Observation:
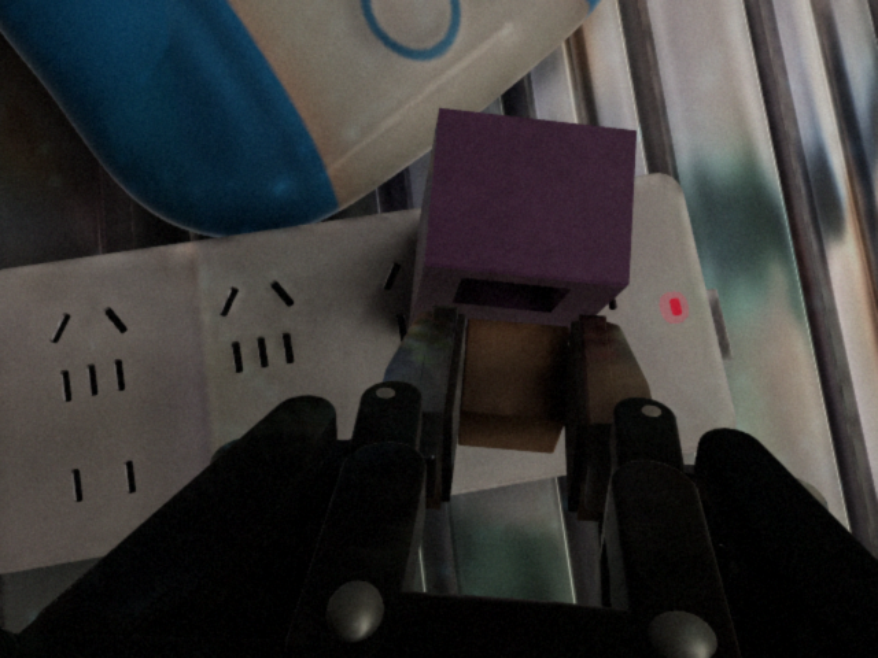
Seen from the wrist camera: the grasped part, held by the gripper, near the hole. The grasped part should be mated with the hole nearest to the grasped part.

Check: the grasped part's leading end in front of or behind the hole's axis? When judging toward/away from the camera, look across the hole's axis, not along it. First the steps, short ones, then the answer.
Leading end at (514,342), hole at (508,296)
Gap along the axis ≈ 8.6 mm
Pushed straight in, it lands at (517,301)
Its miss has a component of 4.3 px away from the viewer
Scale that way ≈ 1.2 px/mm
Offset = 4.3 / 1.2 = 3.6 mm
Answer: behind

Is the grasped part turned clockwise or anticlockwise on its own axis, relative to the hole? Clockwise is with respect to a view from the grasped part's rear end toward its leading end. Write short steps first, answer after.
Across its leading end, its midline runs from (466,338) to (563,346)
Matched to the hole, that would run from (466,336) to (562,348)
So it's rolled about 5° anticlockwise
Answer: anticlockwise

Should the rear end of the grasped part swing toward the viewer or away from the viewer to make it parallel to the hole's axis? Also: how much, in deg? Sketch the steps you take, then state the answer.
Leading end at (514,342)
10 mm back along its center line: (511,388)
If it were straight, that would be at (511,391)
The difference has a component of 1.8 px toward the viewer
At about 0.76 px/mm, that's 1.8 / 0.76 = 2.4 mm
Its rear end leans asin(2.4 / 10) = 14° that way, so its leading end points away from the viewer
Answer: 14 degrees away

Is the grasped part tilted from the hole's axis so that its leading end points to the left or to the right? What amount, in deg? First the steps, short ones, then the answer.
Leading end at (514,342)
10 mm back along its center line: (511,388)
If it were straight, that would be at (511,391)
The difference has a component of 0.5 px to the right
At about 5.07 px/mm, that's 0.5 / 5.07 = 0.1 mm
Its rear end leans asin(0.1 / 10) = 1° that way, so its leading end points to the left
Answer: 1 degree left

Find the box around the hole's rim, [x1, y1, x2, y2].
[452, 277, 571, 312]

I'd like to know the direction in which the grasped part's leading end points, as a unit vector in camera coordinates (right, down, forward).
[0.09, -0.90, 0.43]
